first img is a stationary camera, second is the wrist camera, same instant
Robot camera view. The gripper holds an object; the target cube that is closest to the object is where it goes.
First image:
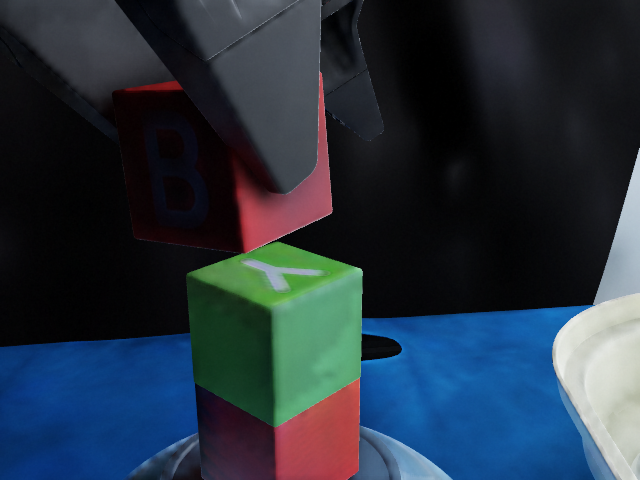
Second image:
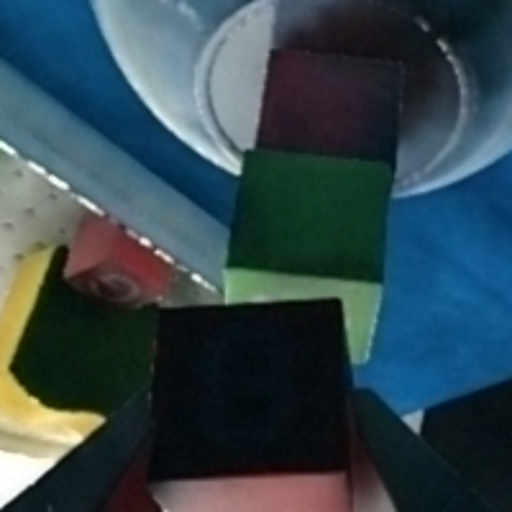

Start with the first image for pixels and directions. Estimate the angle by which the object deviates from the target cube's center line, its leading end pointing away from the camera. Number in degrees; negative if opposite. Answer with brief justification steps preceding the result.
Leading end at (235, 226)
10 mm back along its center line: (230, 179)
If it were straight, that would be at (233, 179)
The difference has a component of 0.8 px further from the camera
At about 1.3 px/mm, that's 0.8 / 1.3 = 0.6 mm
Its back end leans asin(0.6 / 10) = 3° that way, so its leading end points nearer to the camera
=> -3

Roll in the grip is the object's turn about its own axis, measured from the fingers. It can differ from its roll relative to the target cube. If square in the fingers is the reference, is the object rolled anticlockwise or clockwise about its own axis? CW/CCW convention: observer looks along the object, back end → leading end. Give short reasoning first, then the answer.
Across its leading end, its midline runs from (183, 220) to (293, 233)
Square in the fingers, that would run from (190, 218) to (286, 236)
So it's rolled about 8° anticlockwise
=> Anticlockwise

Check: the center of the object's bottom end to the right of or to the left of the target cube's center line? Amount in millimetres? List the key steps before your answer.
Leading end at (235, 226), target cube at (274, 270)
Gap along the axis ≈ 16.1 mm
Pushed straight on, it lands at (239, 297)
Its miss has a component of 36.6 px to the left
Scale that way ≈ 4.5 px/mm
Offset = 36.6 / 4.5 = 8.1 mm
=> Left, 8.1 mm

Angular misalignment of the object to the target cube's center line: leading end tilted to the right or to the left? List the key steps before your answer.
Leading end at (235, 226)
10 mm back along its center line: (230, 179)
If it were straight, that would be at (233, 179)
The difference has a component of 3.3 px to the left
At about 4.98 px/mm, that's 3.3 / 4.98 = 0.7 mm
Its back end leans asin(0.7 / 10) = 4° that way, so its leading end points to the right
=> Right

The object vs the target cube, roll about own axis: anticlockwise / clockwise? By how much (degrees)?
Anticlockwise, 9 degrees

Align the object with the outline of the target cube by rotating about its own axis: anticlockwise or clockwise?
Clockwise

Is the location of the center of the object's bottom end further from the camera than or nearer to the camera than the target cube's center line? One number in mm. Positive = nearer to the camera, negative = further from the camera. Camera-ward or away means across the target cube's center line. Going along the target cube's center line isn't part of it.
14.4

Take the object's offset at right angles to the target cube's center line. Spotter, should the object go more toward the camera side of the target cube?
No
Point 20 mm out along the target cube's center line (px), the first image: (272, 187)
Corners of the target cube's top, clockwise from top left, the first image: (184, 272), (276, 240), (364, 268), (272, 309)
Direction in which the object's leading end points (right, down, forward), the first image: [0.08, 0.96, 0.29]
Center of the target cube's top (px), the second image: (299, 320)
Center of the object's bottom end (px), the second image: (263, 348)
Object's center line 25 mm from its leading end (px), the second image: (259, 484)
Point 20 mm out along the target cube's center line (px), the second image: (289, 412)
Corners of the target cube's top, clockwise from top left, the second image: (221, 268), (384, 285), (366, 365), (228, 351)
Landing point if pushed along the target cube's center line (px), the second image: (273, 271)
